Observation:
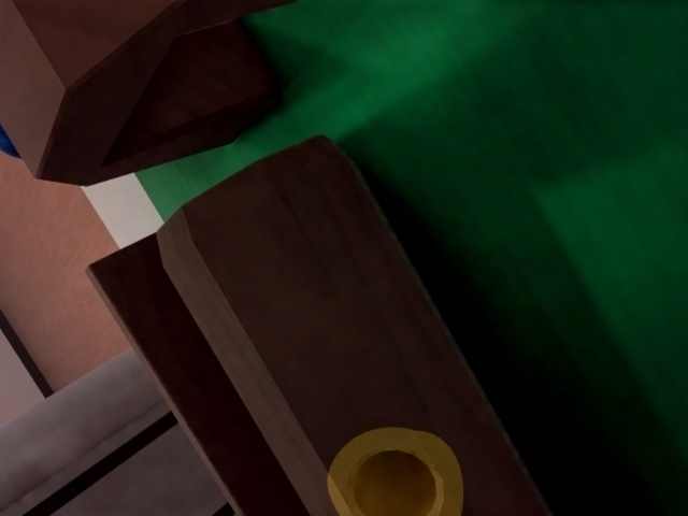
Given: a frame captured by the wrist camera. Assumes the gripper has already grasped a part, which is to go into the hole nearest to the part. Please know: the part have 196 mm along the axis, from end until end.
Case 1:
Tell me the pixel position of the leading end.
(246, 182)
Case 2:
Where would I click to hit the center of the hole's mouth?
(242, 71)
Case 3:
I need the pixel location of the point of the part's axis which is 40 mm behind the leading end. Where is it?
(412, 470)
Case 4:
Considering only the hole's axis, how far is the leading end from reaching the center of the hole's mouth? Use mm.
8.9 mm
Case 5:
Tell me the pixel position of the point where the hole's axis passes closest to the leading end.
(287, 147)
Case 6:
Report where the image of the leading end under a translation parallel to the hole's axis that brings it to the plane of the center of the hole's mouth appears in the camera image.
(206, 115)
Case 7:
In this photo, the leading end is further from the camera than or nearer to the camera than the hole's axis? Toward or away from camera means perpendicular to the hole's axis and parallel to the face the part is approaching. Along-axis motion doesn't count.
further
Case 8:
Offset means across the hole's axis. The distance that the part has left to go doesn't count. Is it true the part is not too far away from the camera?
No
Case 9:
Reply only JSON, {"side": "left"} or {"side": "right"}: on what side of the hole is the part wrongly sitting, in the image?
{"side": "left"}
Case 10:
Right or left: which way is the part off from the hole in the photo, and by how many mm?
Left, 5.8 mm
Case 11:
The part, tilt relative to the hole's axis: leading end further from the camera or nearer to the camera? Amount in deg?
further, 0.8 deg
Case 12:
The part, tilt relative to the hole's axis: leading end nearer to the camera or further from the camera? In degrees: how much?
further, 0.8 deg
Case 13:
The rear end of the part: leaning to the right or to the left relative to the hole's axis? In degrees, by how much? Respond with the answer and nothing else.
left, 0.7 deg
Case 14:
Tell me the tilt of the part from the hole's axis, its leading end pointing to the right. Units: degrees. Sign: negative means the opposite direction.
+0.7
